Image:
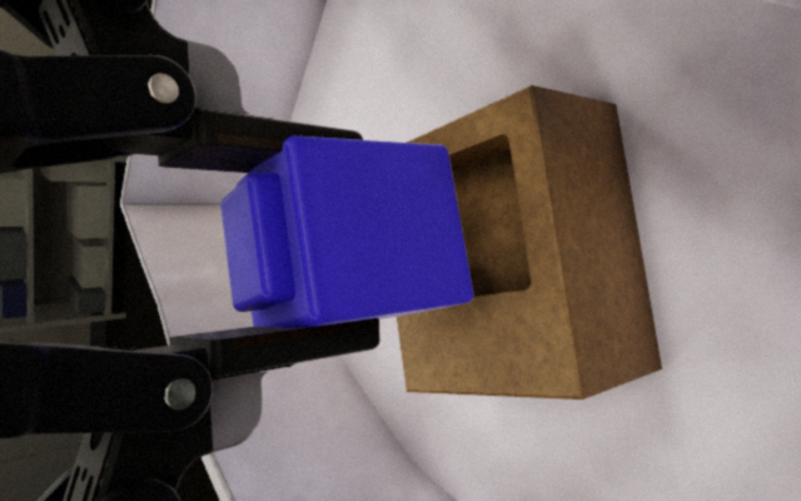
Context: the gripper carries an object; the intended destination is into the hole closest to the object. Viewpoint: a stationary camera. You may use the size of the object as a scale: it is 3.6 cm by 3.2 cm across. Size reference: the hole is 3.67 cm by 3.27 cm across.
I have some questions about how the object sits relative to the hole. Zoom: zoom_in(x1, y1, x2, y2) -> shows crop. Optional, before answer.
zoom_in(200, 50, 600, 450)
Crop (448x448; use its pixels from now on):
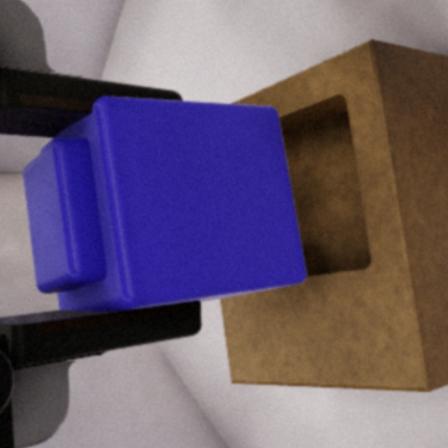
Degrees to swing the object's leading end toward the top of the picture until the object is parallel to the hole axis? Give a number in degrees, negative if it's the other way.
-1
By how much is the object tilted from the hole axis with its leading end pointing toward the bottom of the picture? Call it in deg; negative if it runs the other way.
-1
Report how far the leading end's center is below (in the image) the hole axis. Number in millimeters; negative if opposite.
2.8
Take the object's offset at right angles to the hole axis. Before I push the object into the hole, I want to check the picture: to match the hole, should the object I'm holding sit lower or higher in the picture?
higher
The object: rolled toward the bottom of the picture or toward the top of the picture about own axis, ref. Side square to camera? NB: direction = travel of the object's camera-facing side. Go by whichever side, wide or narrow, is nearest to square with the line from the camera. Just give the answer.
up
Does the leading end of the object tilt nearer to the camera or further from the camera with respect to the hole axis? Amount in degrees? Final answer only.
nearer, 6°
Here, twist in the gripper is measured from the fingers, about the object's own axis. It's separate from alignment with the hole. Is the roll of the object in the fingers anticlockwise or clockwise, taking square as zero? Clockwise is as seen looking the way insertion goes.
anticlockwise
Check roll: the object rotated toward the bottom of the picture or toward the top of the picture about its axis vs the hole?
up
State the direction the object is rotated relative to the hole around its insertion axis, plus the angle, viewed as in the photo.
counterclockwise, 3°
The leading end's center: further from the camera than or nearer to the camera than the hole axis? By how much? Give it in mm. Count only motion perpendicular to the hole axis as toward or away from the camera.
further, 4.1 mm
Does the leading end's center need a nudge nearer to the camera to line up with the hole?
yes
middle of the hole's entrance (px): (300, 194)
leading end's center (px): (249, 208)
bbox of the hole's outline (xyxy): [240, 91, 372, 282]
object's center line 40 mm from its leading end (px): (73, 218)
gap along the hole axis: 11.9 mm
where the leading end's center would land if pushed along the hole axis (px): (287, 206)
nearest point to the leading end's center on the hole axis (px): (261, 194)
